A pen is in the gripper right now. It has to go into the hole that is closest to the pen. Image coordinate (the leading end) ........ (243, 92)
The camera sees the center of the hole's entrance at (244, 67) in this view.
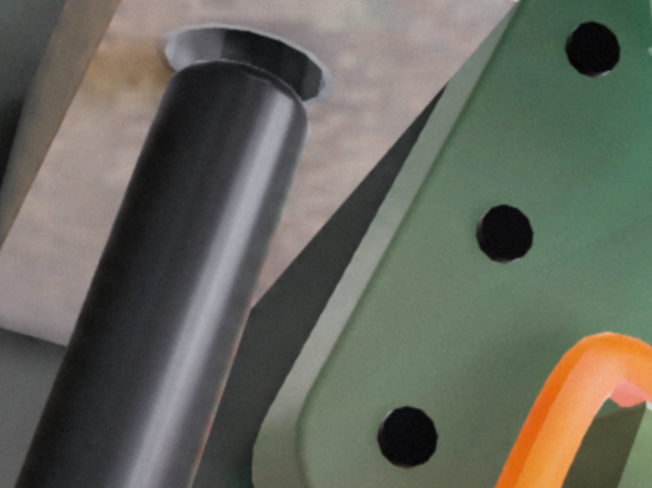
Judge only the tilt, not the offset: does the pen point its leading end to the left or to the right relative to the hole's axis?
Right
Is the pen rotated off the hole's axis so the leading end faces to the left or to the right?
Right
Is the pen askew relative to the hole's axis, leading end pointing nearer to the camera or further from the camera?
Further
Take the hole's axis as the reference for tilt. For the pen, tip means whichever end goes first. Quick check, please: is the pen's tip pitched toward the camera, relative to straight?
No
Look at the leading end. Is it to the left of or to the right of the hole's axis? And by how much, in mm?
0 mm
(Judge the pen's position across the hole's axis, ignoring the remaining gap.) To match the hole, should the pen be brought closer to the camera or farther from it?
Closer
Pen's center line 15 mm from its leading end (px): (182, 264)
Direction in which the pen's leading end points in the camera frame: [0.31, -0.81, 0.50]
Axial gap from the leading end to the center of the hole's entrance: 1 mm
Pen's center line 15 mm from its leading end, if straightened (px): (201, 279)
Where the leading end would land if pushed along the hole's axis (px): (246, 81)
